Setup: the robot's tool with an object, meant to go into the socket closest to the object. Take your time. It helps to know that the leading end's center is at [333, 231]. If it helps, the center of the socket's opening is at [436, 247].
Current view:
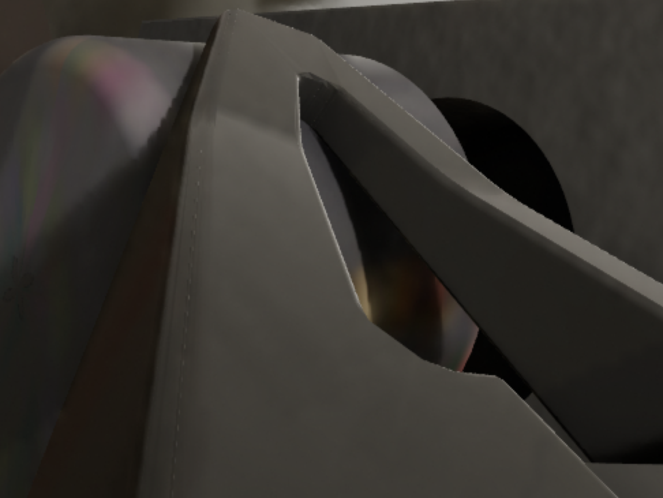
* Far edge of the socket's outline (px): [328, 233]
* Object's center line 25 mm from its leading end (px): [208, 253]
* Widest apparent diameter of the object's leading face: 382 px
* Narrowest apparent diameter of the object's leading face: 266 px
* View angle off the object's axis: 41°
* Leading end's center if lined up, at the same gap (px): [319, 233]
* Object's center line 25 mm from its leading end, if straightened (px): [207, 214]
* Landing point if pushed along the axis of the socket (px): [449, 246]
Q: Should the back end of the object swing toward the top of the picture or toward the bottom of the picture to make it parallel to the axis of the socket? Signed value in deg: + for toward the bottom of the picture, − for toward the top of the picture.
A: -11
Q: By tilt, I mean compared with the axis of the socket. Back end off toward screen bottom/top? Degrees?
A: Toward screen bottom, 11°
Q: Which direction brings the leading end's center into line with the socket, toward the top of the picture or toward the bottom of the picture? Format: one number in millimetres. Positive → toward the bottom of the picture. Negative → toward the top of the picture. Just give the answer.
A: 0.6
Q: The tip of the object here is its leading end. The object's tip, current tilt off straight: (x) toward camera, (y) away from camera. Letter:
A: y
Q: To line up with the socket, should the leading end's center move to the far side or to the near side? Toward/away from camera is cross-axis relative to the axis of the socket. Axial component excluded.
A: Far side
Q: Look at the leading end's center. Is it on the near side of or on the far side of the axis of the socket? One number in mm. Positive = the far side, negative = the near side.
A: -2.9
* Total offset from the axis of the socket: 3.0 mm
